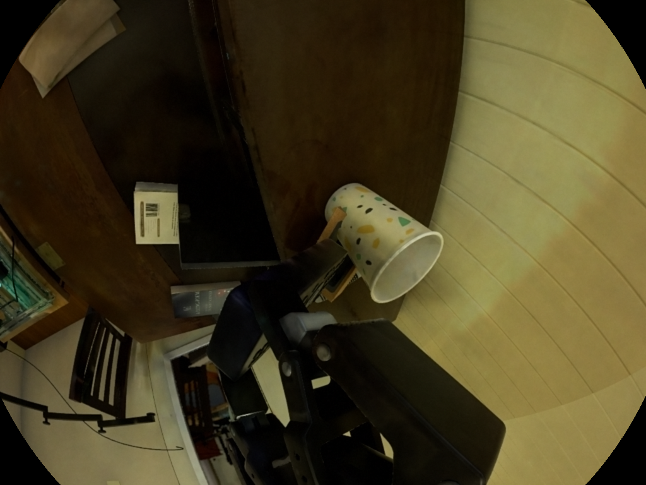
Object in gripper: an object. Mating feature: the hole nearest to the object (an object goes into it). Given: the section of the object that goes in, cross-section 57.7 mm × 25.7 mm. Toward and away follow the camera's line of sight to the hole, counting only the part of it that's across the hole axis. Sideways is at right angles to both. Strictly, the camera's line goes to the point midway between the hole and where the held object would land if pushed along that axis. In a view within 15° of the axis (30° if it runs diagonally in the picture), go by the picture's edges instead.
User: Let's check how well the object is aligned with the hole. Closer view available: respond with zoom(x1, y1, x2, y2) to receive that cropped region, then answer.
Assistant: zoom(150, 160, 420, 430)
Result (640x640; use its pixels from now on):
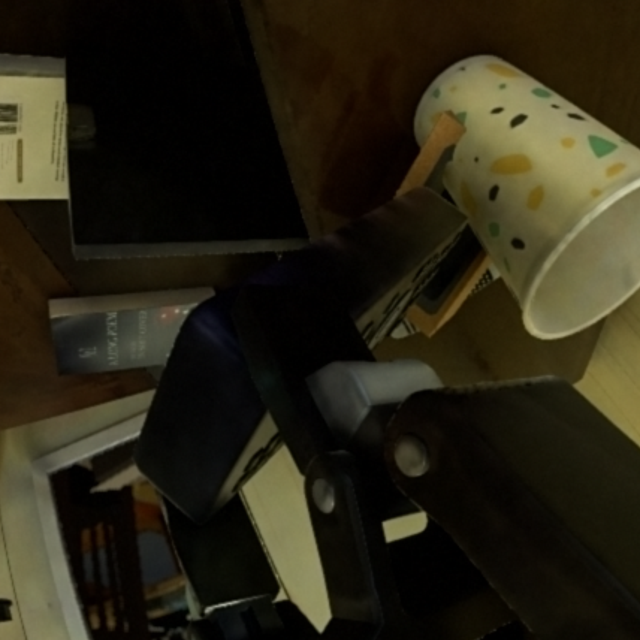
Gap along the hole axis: 20.8 mm
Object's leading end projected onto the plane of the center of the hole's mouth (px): (434, 239)
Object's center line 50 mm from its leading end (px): (362, 295)
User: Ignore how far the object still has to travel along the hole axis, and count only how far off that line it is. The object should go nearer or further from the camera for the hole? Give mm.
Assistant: Nearer, 4.8 mm.
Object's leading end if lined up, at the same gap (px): (420, 247)
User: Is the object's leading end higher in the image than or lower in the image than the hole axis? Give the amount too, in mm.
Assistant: Lower, 0.6 mm
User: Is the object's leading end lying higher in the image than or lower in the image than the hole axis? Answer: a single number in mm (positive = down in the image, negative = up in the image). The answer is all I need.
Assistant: 0.6
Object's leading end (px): (412, 253)
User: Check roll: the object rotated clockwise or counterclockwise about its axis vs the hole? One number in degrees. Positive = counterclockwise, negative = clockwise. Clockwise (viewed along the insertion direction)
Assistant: 0.5
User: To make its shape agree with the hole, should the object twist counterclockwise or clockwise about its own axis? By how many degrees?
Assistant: Clockwise, 0.5°
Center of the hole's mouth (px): (441, 233)
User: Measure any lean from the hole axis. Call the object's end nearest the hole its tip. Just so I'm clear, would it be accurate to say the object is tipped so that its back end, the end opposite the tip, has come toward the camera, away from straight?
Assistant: Yes
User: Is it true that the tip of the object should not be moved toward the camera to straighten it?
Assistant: No
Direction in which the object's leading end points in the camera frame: [0.33, -0.19, 0.92]
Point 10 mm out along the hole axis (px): (431, 239)
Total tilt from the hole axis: 8.8°
